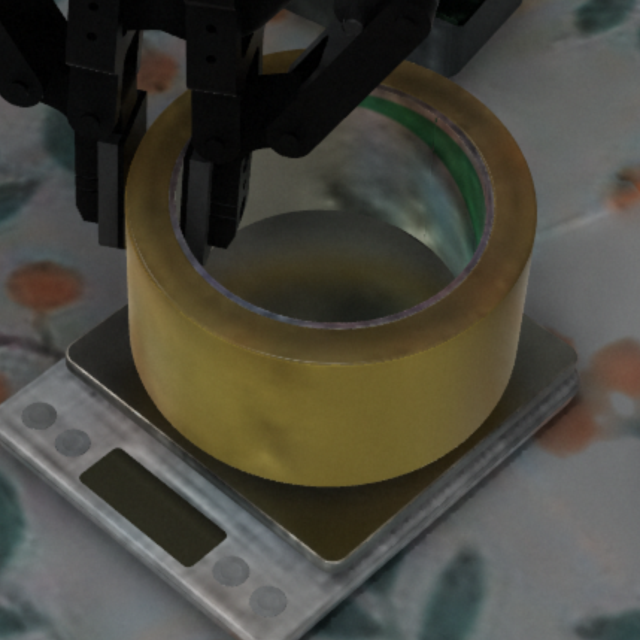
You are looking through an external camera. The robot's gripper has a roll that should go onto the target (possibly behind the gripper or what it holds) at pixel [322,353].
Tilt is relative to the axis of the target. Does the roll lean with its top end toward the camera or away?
toward

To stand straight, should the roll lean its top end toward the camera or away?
away
